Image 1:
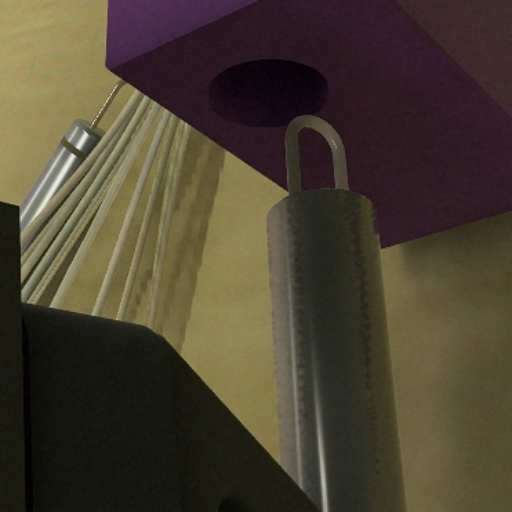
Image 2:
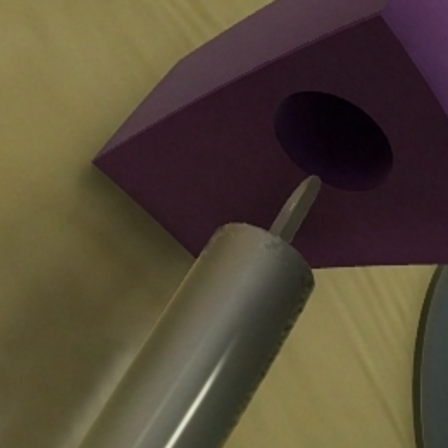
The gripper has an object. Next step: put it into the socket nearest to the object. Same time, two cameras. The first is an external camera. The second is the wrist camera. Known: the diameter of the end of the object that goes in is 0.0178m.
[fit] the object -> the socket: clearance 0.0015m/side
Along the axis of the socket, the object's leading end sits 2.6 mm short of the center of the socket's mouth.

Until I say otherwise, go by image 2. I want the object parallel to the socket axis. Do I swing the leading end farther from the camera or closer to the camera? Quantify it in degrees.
Farther, 1 degree
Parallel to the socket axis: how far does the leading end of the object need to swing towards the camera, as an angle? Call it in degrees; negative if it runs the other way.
-1
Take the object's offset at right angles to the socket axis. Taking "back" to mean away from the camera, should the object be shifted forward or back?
forward
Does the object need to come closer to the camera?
Yes.
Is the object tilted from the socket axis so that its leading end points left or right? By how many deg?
Left, 1 degree
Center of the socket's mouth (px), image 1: [267, 94]
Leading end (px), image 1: [313, 117]
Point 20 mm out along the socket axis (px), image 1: [271, 199]
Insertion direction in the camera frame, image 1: [0.01, -0.89, 0.46]
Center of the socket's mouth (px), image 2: [331, 143]
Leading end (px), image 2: [311, 180]
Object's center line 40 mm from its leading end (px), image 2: [197, 372]
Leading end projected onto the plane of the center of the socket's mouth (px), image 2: [317, 170]
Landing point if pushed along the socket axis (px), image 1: [312, 103]
